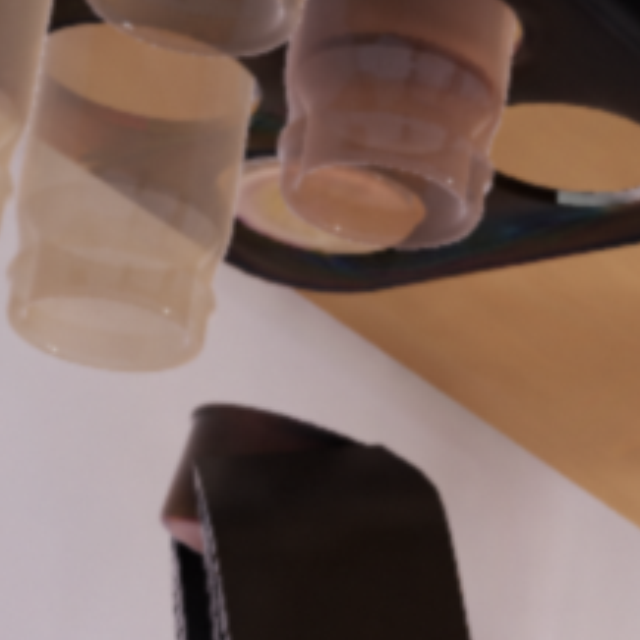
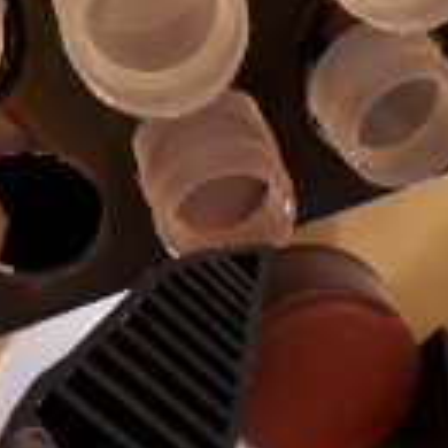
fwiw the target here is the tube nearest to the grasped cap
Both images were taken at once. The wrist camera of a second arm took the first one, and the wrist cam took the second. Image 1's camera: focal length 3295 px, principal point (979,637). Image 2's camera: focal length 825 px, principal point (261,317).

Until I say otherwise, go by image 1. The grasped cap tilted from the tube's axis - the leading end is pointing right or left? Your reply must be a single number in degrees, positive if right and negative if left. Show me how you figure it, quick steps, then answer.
Leading end at (313,450)
10 mm back along its center line: (286,525)
If it were straight, that would be at (302,525)
The difference has a component of 16.0 px left
At about 8.24 px/mm, that's 16.0 / 8.24 = 1.9 mm
Its tail end leans asin(1.9 / 10) = 11° that way, so its leading end points right
Answer: +11
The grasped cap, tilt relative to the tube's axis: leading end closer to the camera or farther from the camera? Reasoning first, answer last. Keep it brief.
If it were straight, the grasped cap would be seen about 68° from end-on
It's seen about 78° from end-on
Its tail end leans 78 - 68 = 10° farther from the camera, so its leading end points closer to the camera
Answer: Closer
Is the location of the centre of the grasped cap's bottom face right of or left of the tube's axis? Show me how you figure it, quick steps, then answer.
Leading end at (313,450), tube at (379,206)
Gap along the axis ≈ 35.7 mm
Pushed straight on, it lands at (348,195)
Its miss has a component of 32.8 px left
Scale that way ≈ 7.92 px/mm
Offset = 32.8 / 7.92 = 4.1 mm
Answer: Left
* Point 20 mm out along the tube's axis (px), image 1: (361,347)
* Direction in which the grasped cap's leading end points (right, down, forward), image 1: [0.28, -0.94, 0.21]
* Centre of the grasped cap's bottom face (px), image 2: (298,335)
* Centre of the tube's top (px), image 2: (230,225)
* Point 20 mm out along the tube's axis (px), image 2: (254,290)
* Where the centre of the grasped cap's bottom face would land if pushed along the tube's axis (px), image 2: (247,209)
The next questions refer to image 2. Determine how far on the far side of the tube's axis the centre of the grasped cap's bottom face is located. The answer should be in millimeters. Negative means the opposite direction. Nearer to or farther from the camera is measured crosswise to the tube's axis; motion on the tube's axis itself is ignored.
-2.0
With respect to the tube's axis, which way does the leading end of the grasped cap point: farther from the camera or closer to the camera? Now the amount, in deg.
Farther, 15°
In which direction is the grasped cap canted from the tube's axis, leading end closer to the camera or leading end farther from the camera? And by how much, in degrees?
Farther, 15°
